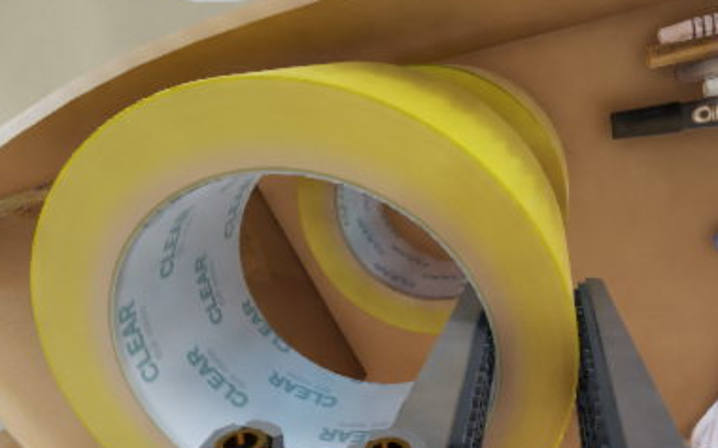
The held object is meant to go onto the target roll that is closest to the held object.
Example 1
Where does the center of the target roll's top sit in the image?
(429, 210)
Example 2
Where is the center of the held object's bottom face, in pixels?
(379, 261)
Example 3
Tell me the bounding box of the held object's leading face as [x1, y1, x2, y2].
[193, 62, 565, 414]
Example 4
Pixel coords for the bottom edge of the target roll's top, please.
(436, 335)
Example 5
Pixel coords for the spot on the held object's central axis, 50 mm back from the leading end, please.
(323, 339)
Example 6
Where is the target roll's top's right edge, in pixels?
(568, 214)
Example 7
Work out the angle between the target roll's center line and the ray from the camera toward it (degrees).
19°
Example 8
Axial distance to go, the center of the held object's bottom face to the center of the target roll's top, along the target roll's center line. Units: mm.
Can't tell exactly from this far: probably 56 to 82 mm. A closer look would help.
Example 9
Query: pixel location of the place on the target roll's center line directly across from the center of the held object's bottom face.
(377, 265)
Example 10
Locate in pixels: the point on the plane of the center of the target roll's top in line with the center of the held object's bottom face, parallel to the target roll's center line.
(430, 208)
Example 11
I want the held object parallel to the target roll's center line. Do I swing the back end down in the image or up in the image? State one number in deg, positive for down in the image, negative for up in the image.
-3
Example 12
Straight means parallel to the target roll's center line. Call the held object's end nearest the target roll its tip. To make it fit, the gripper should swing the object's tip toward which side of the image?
Right
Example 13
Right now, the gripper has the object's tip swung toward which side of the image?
Left
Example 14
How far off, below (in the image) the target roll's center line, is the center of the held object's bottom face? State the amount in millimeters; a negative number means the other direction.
-1.2
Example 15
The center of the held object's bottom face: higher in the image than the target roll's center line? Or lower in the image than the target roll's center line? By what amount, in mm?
Higher, 1.2 mm
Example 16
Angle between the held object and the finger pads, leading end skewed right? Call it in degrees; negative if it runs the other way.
0
